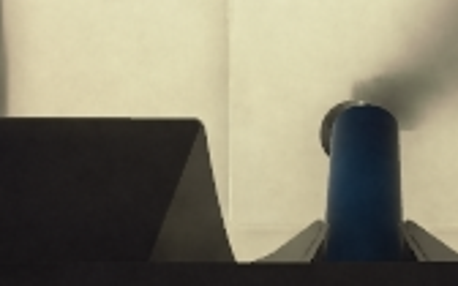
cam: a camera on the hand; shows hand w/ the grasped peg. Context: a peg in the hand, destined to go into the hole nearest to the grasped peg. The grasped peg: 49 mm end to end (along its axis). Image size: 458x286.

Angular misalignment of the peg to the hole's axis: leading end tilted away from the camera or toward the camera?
toward

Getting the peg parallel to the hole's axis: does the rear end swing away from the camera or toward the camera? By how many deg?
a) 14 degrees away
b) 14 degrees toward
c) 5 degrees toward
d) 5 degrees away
b

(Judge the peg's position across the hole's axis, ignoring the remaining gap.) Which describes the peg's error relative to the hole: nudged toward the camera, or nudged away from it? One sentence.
It's nudged toward the camera.

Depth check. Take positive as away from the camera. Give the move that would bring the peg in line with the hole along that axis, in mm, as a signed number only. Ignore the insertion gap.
+3.8

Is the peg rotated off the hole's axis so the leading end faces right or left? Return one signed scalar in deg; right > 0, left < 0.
1
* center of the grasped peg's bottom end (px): (365, 129)
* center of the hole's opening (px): (351, 133)
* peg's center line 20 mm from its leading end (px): (364, 194)
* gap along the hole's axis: 5.3 mm
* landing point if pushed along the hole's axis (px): (365, 119)
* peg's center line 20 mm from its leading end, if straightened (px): (365, 175)
